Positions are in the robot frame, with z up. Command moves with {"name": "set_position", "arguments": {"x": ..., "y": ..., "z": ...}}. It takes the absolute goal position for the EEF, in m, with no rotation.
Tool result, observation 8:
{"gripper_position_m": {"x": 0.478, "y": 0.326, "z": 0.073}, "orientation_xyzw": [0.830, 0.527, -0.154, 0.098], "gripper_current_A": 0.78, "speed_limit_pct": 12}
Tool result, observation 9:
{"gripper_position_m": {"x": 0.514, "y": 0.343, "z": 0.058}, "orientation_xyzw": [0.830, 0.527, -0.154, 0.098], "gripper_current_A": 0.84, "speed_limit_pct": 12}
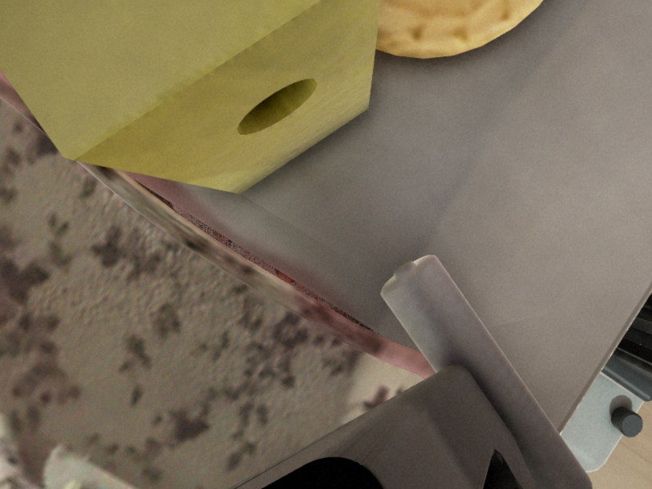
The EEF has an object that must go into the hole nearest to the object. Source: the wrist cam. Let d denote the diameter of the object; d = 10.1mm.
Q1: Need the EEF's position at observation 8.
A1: {"x": 0.478, "y": 0.326, "z": 0.073}
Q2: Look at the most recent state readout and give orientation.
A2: [0.830, 0.527, -0.154, 0.098]
